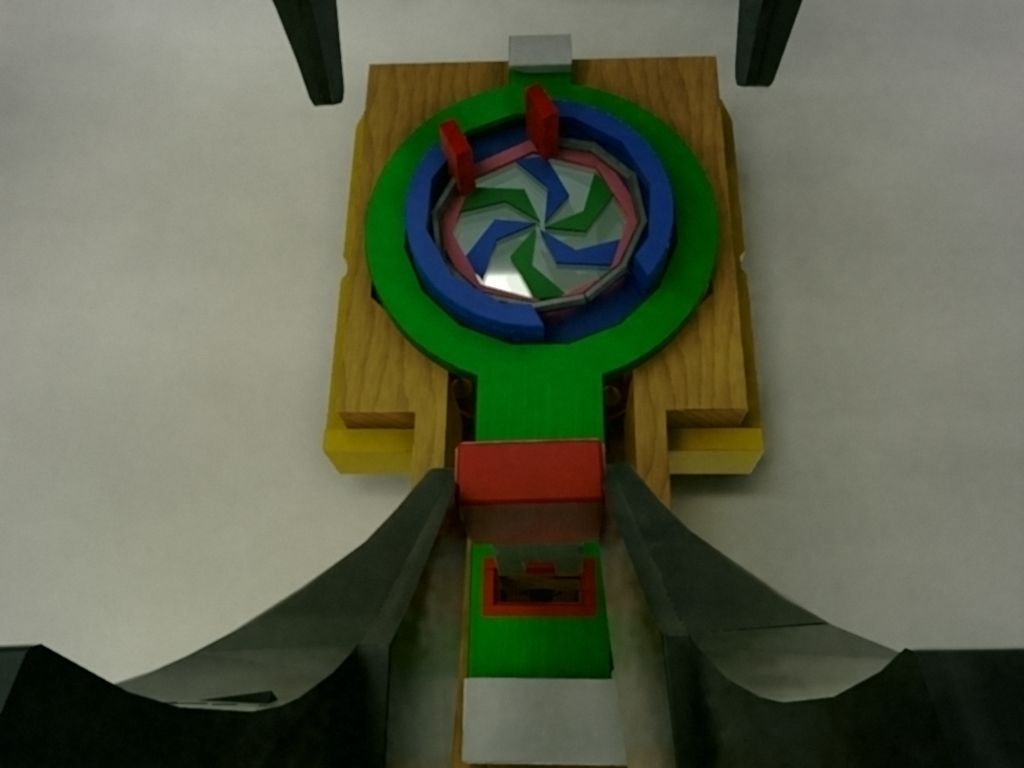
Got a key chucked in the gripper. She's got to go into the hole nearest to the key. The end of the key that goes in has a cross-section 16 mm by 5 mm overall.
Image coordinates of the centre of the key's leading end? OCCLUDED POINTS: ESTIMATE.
(541, 567)
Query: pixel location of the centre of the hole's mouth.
(539, 586)
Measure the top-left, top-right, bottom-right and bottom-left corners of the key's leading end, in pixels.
(504, 559), (577, 558), (578, 574), (504, 576)
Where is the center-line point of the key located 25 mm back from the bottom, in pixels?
(536, 527)
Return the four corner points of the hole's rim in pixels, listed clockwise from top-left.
(496, 570), (582, 570), (583, 603), (495, 602)
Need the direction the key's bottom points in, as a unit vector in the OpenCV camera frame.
[0.06, 0.45, 0.89]
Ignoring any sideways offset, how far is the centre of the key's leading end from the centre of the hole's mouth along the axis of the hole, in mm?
Hard to tell from nearly end-on: roughly 0 to 19 mm. A side view would help.
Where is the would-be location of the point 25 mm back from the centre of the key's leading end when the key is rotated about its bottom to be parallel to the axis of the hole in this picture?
(538, 536)
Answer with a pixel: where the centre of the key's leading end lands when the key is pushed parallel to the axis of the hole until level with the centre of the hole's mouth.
(541, 574)
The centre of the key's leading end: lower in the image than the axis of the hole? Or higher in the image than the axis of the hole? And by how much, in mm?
2 mm higher
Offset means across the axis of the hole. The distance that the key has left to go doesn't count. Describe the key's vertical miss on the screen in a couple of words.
Too far up
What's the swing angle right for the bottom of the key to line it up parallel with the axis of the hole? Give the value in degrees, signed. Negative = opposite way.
-1
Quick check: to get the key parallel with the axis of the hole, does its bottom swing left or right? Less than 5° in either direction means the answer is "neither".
neither
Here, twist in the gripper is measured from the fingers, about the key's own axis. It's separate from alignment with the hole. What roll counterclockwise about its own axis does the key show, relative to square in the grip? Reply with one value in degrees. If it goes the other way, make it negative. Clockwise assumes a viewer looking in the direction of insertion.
0
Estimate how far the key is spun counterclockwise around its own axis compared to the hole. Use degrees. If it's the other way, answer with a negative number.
1
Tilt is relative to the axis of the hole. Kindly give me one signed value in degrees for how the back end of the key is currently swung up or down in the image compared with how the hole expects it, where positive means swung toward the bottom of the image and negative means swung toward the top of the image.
-4°
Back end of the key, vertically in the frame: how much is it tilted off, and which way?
4°, up
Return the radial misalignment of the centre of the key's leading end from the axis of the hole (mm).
2
